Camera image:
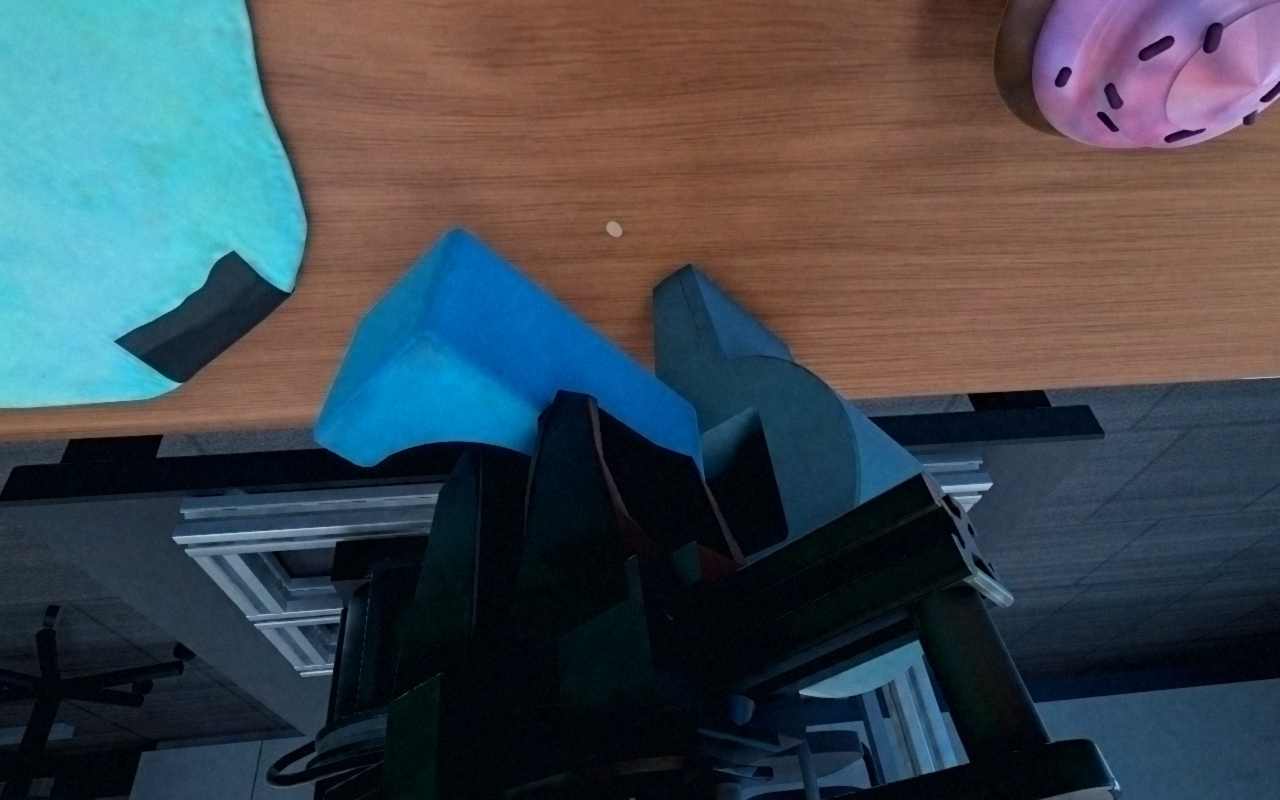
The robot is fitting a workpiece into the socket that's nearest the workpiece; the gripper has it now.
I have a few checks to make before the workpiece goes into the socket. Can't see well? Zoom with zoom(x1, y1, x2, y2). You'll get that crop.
zoom(230, 150, 880, 800)
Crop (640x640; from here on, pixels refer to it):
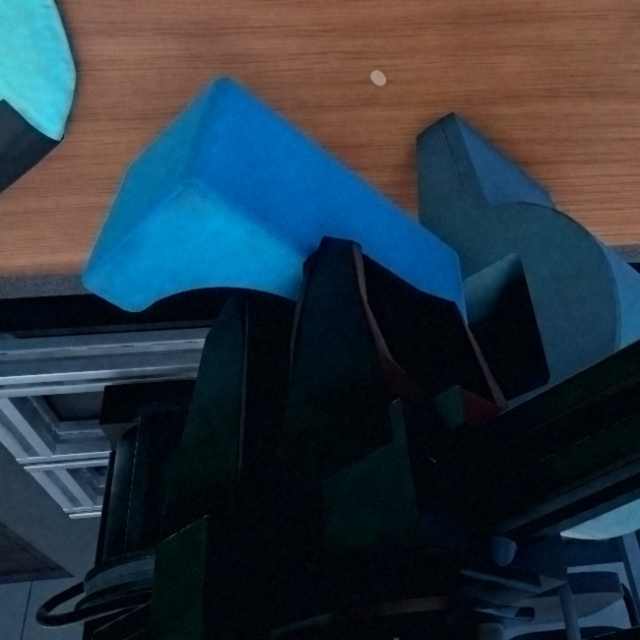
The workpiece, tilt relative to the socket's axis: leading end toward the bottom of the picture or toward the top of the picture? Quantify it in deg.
down, 7.5°
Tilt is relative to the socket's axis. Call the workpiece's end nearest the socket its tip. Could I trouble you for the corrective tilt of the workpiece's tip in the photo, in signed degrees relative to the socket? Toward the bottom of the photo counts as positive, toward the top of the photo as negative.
-7.5°
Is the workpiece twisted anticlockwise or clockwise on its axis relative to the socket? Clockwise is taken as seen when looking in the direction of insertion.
anticlockwise
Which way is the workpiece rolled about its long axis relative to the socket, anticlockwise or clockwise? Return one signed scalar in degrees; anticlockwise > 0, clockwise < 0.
4.6
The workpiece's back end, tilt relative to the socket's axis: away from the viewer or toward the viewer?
away
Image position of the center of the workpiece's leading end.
(412, 344)
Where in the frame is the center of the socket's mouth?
(473, 341)
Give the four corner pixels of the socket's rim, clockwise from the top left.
(410, 309), (518, 250), (551, 382), (427, 435)
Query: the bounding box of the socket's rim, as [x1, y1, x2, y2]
[410, 250, 551, 435]
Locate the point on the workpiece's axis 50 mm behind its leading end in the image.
(204, 198)
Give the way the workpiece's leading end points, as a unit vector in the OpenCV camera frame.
[0.67, 0.54, 0.51]
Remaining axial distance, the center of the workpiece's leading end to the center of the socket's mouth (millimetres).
16 mm
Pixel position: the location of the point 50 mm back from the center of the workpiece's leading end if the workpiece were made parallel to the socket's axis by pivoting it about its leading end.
(198, 242)
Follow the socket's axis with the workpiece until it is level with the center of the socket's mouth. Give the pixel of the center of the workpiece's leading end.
(460, 367)
